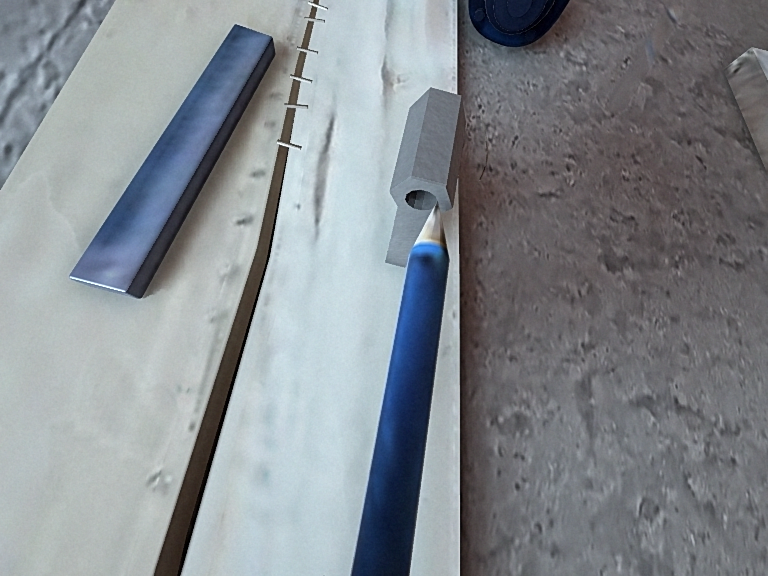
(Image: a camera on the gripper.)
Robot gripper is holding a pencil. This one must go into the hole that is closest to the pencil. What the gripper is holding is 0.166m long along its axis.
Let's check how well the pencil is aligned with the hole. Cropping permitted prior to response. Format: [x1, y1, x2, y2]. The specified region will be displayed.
[360, 120, 510, 270]
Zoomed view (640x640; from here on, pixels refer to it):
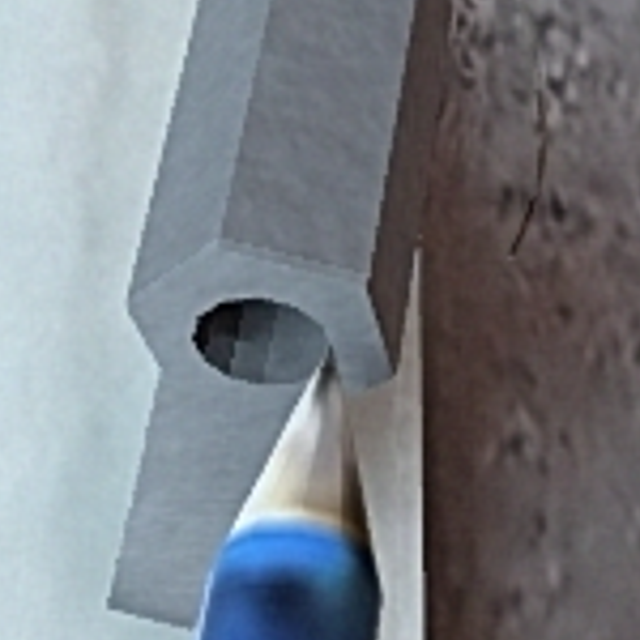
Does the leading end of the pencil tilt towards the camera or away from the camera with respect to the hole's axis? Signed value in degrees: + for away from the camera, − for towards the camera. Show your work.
If it were straight, the pencil would be seen about 53° from end-on
It's seen about 52° from end-on
Its rear end leans 53 - 52 = 1° towards the camera, so its leading end points away from the camera
Final answer: 1
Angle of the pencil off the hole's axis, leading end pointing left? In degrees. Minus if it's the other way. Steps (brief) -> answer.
Leading end at (332, 343)
10 mm back along its center line: (307, 502)
If it were straight, that would be at (304, 504)
The difference has a component of 2.9 px right
At about 19.46 px/mm, that's 2.9 / 19.46 = 0.1 mm
Its rear end leans asin(0.1 / 10) = 1° that way, so its leading end points left
Final answer: 1
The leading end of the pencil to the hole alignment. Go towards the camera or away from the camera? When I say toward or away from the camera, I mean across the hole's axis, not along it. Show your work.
Leading end at (332, 343), hole at (261, 343)
Gap along the axis ≈ 1.4 mm
Pushed straight in, it lands at (336, 321)
Its miss has a component of 33.2 px towards the camera
Scale that way ≈ 11.25 px/mm
Offset = 33.2 / 11.25 = 3.0 mm
Final answer: away
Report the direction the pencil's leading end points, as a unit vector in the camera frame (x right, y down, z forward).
[0.19, -0.92, 0.34]
